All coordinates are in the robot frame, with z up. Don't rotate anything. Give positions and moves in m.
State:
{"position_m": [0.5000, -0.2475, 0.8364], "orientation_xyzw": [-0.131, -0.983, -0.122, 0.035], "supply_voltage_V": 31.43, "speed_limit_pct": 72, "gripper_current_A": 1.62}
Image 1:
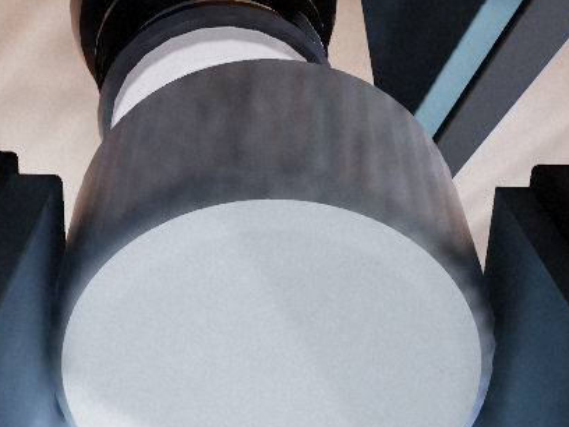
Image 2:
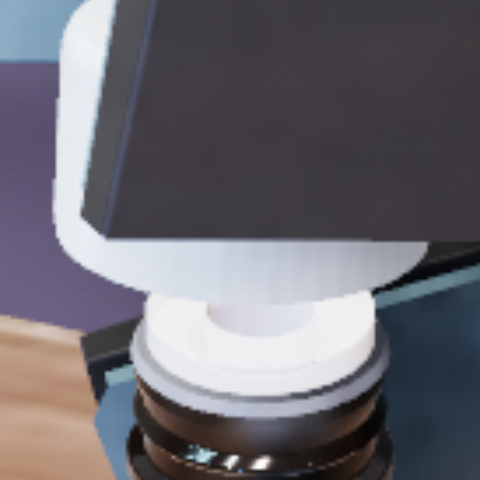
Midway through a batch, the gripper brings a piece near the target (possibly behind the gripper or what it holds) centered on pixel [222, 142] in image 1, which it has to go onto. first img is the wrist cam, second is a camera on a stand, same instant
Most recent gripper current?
1.62 A
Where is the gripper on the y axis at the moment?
-0.2475
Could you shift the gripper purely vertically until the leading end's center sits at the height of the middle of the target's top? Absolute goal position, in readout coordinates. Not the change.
[0.5000, -0.2475, 0.8279]
